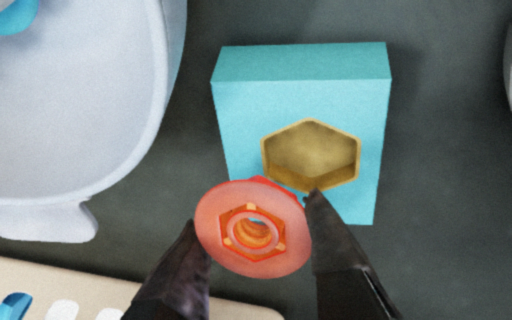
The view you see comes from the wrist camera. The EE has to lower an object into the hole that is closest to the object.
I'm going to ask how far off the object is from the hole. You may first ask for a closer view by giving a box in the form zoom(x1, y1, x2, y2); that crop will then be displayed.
zoom(170, 60, 430, 320)
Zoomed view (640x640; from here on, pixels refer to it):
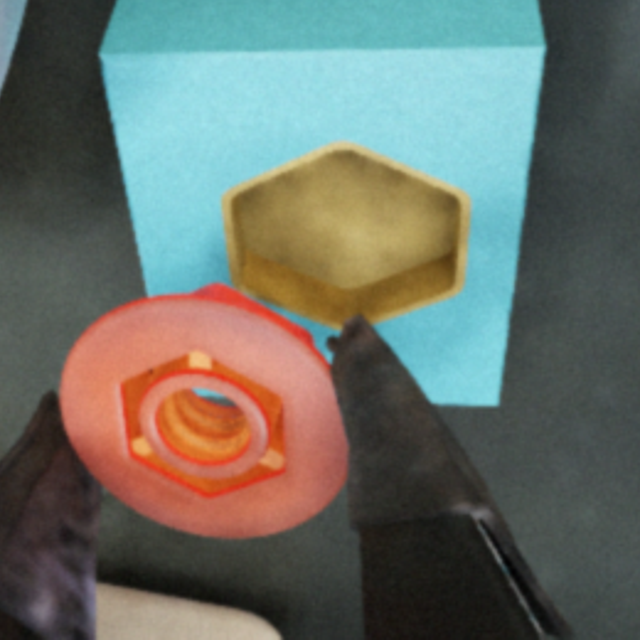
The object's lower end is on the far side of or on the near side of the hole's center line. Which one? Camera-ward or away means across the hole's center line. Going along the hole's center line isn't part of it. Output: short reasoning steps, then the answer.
Leading end at (224, 369), hole at (344, 244)
Gap along the axis ≈ 17.5 mm
Pushed straight in, it lands at (237, 273)
Its miss has a component of 39.3 px to the far side
Scale that way ≈ 5.08 px/mm
Offset = 39.3 / 5.08 = 7.7 mm
=> far side
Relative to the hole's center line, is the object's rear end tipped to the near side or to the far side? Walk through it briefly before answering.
Leading end at (224, 369)
10 mm back along its center line: (206, 417)
If it were straight, that would be at (215, 431)
The difference has a component of 11.3 px to the near side
At about 4.83 px/mm, that's 11.3 / 4.83 = 2.3 mm
Its rear end leans asin(2.3 / 10) = 13° that way, so its leading end points to the far side
=> near side
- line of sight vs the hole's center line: 44 degrees
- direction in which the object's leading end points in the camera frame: [0.22, -0.50, 0.84]
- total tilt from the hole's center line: 15 degrees
